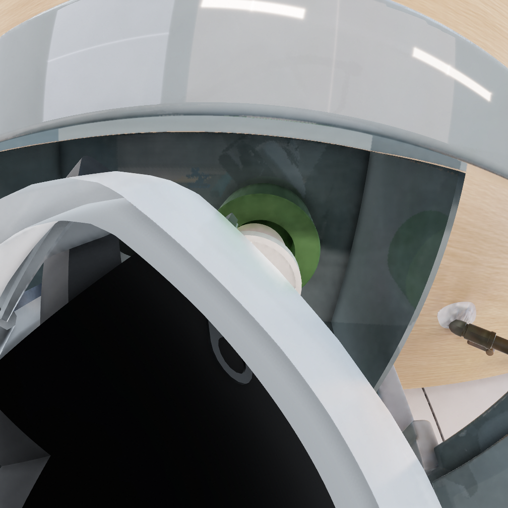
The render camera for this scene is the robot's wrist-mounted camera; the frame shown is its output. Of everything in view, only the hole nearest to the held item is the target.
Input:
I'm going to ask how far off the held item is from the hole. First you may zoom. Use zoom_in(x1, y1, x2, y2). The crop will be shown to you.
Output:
zoom_in(190, 200, 320, 330)
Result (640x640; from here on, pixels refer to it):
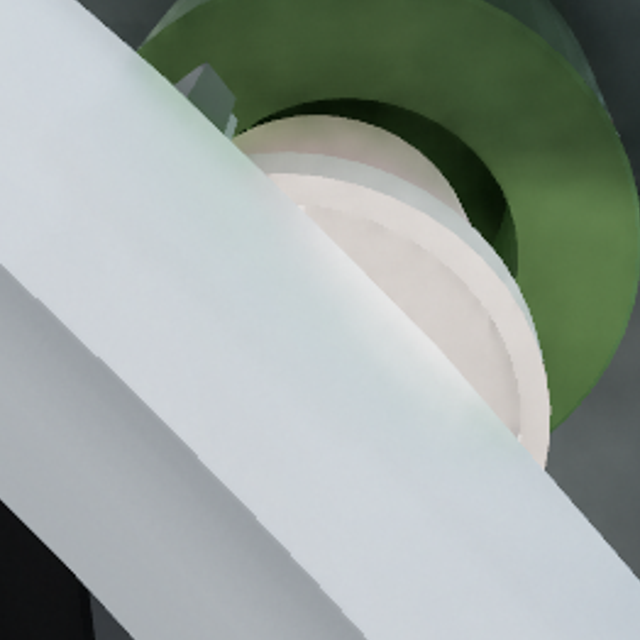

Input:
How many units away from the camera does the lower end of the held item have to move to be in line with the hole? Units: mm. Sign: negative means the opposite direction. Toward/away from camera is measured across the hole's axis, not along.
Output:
3

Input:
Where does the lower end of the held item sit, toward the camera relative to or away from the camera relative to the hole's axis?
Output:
Toward

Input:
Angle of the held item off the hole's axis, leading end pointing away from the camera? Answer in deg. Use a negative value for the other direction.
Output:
5

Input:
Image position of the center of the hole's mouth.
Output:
(348, 260)

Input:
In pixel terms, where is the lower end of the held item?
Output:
(318, 267)

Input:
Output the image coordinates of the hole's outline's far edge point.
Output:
(323, 403)

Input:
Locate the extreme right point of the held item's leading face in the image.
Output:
(472, 293)

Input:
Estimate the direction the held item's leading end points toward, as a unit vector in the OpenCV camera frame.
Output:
[0.08, -0.34, 0.94]

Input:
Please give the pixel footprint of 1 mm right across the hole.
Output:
6.7

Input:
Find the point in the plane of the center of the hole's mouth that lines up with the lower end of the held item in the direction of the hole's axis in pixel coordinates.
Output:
(324, 240)

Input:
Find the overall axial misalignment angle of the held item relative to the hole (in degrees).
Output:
5
